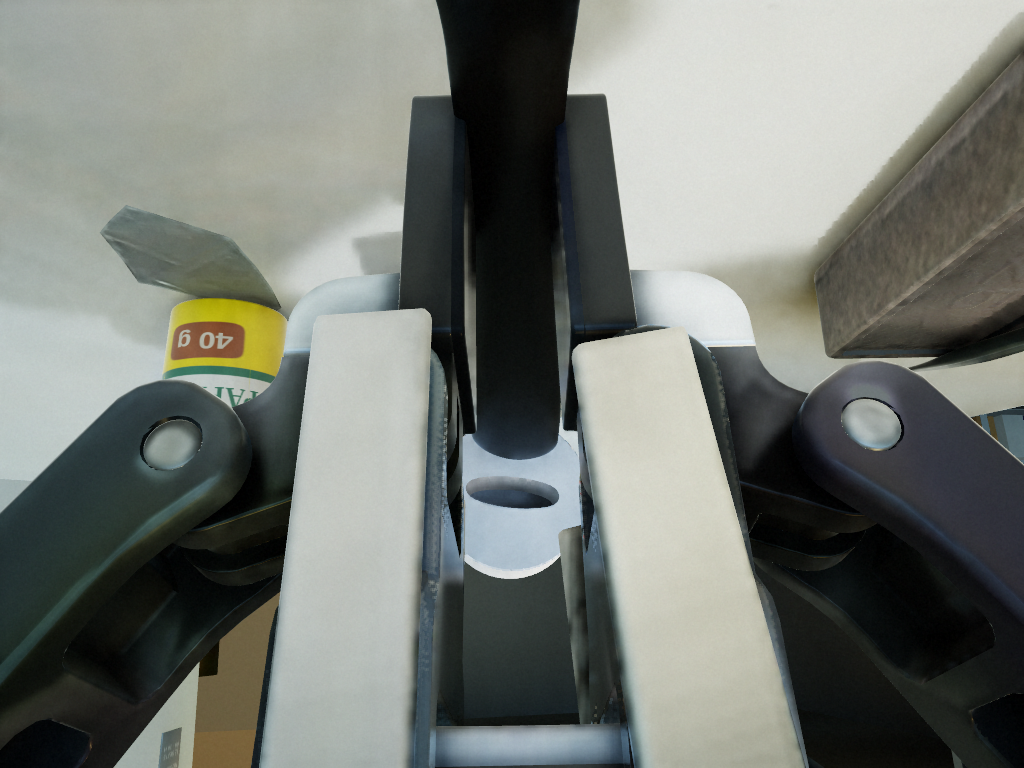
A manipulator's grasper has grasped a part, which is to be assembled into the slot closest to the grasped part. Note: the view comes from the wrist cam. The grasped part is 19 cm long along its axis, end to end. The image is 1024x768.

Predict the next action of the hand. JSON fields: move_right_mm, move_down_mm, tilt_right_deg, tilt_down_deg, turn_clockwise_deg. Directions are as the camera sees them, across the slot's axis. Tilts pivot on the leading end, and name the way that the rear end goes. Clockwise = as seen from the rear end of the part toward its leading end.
{"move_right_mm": -0.1, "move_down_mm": 6.5, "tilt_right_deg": 1, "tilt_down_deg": 11, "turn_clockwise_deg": 0}

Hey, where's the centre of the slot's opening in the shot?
[512, 492]

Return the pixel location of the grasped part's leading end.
[514, 455]

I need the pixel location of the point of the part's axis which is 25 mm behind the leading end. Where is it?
[515, 407]

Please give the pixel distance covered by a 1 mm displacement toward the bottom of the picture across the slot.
4.1

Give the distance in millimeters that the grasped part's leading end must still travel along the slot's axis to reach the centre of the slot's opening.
Hard to tell from nearly end-on: probably 3 to 23 mm. A look from the side would help.

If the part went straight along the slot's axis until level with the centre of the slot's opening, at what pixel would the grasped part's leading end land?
[512, 466]
